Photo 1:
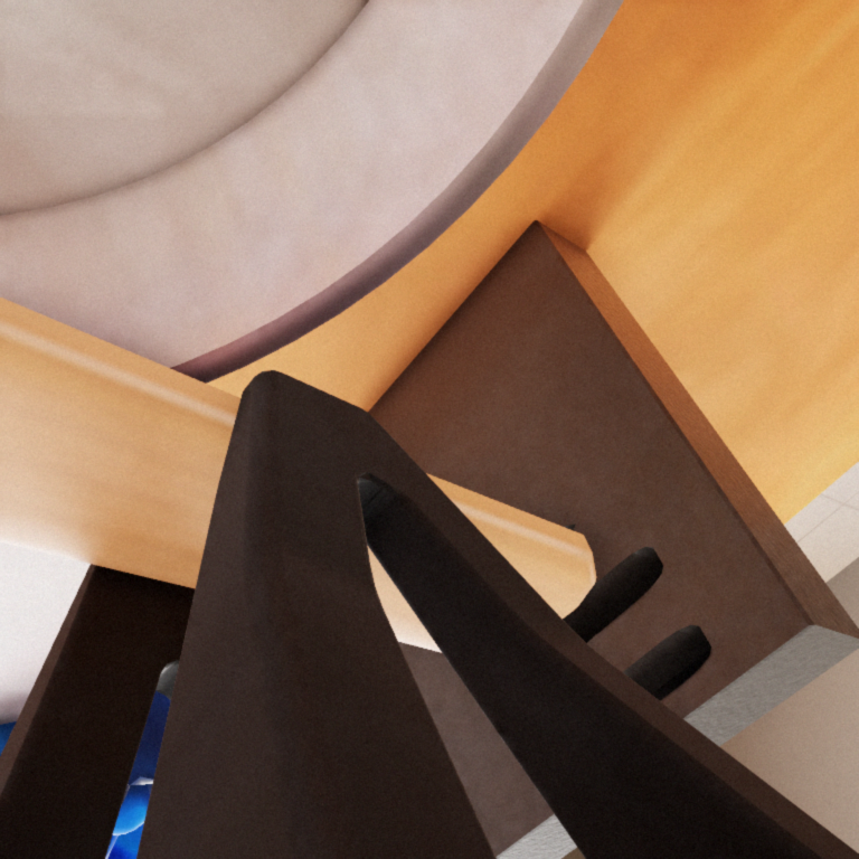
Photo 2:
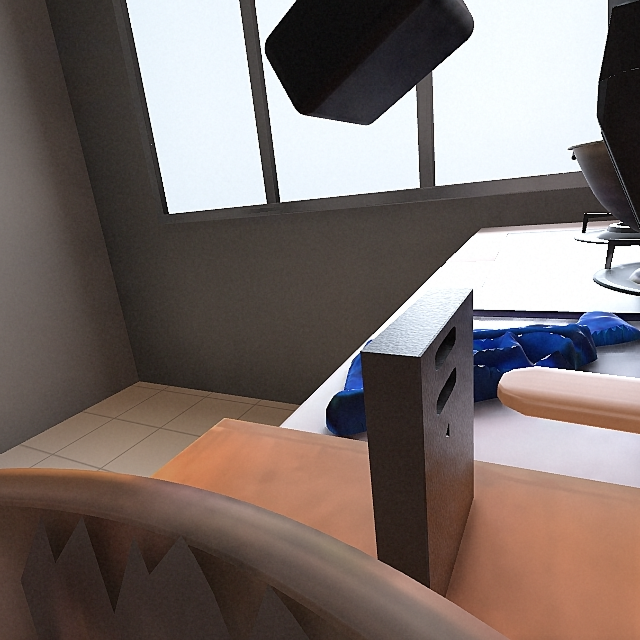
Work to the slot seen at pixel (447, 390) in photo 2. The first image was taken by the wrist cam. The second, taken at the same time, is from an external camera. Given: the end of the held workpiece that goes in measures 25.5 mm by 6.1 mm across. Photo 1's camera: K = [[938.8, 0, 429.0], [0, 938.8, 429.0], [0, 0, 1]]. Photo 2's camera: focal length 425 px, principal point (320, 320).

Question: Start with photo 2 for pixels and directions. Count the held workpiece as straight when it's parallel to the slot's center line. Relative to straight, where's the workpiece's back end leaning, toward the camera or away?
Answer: It's leaning toward the camera.
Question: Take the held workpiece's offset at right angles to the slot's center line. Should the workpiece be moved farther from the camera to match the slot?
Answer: Yes
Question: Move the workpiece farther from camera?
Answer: Yes
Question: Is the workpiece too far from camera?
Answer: No
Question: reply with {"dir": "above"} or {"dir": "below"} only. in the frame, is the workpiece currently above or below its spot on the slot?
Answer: {"dir": "above"}
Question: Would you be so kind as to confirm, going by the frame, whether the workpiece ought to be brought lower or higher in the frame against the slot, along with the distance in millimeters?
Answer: Lower, 3.5 mm
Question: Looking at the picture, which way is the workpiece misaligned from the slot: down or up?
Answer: Up
